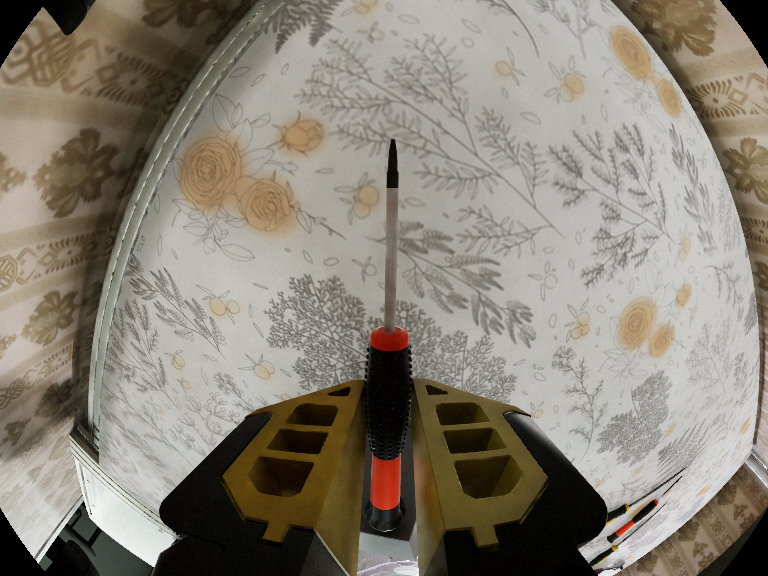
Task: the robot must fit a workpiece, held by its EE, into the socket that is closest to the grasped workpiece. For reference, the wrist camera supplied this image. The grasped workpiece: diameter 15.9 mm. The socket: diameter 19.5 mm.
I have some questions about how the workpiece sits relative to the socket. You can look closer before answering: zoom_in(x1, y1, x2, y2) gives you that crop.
zoom_in(320, 430, 450, 560)
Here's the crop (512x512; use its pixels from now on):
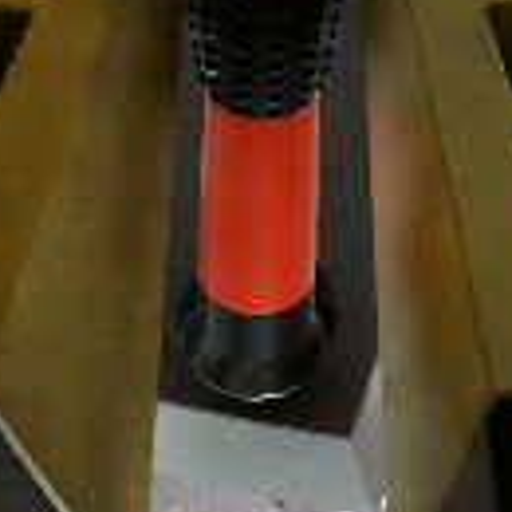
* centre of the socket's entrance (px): (256, 313)
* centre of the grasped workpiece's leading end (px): (254, 347)
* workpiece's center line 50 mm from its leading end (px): (262, 66)
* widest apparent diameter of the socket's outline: 164 px
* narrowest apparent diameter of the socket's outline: 127 px
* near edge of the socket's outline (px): (280, 376)
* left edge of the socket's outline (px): (177, 337)
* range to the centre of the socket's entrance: 15.5 cm
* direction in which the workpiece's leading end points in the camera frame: [-0.01, 0.96, 0.28]
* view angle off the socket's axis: 33°
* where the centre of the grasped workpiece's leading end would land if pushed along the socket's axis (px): (257, 356)
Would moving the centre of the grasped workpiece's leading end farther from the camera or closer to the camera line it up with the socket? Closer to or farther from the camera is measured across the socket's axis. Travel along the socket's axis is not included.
farther
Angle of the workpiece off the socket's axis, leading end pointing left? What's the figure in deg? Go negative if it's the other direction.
11
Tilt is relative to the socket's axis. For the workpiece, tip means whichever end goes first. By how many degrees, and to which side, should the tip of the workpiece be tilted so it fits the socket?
11° to the right
